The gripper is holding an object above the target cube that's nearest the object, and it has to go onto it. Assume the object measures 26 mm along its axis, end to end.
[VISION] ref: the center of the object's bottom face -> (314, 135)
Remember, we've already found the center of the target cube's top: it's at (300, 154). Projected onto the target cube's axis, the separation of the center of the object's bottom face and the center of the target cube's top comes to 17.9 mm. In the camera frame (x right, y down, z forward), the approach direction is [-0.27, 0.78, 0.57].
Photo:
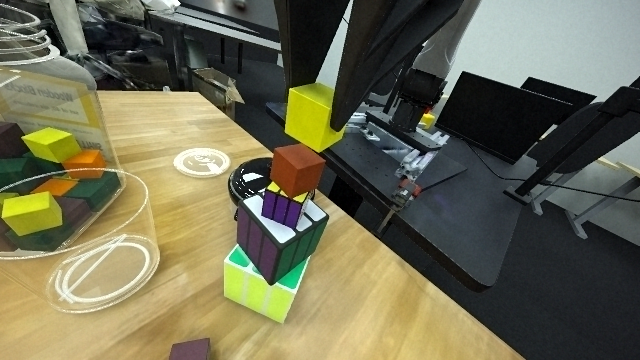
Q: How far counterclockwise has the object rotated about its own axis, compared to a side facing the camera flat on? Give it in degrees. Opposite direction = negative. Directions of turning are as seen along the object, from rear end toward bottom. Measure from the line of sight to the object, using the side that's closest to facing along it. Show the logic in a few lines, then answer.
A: Across its bottom, its midline runs from (298, 126) to (331, 145)
Square to the camera, that would run from (293, 131) to (334, 140)
So it's rolled about 30° clockwise
Answer: -30
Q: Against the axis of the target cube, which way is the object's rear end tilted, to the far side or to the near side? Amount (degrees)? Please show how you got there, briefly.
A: If it were straight, the object would be seen about 67° from end-on
It's seen about 61° from end-on
Its rear end leans 67 - 61 = 6° to the near side, so its bottom points to the far side
Answer: Near side, 6 degrees
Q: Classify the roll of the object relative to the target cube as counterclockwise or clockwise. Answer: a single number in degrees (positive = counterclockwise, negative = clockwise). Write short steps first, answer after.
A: Across its bottom, its midline runs from (298, 126) to (331, 145)
Matched to the target cube, that would run from (300, 125) to (328, 146)
So it's rolled about 11° counterclockwise
Answer: 11
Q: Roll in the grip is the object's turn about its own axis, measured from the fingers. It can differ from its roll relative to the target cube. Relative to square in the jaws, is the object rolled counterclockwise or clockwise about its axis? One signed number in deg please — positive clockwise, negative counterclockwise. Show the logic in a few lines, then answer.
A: Across its bottom, its midline runs from (298, 126) to (331, 145)
Square in the fingers, that would run from (297, 126) to (331, 145)
So it's rolled about 1° clockwise
Answer: 1
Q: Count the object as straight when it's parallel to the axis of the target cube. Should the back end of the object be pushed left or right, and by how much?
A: Right, 3°
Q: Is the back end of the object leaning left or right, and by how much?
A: Left, 3°
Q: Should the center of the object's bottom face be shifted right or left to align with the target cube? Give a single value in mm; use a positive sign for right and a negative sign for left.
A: -5.2
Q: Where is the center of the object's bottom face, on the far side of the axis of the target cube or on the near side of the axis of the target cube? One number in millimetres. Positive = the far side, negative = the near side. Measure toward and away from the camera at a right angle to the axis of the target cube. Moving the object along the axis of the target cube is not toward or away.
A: -5.4
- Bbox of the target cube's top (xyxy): [273, 142, 326, 169]
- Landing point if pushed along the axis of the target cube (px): (307, 160)
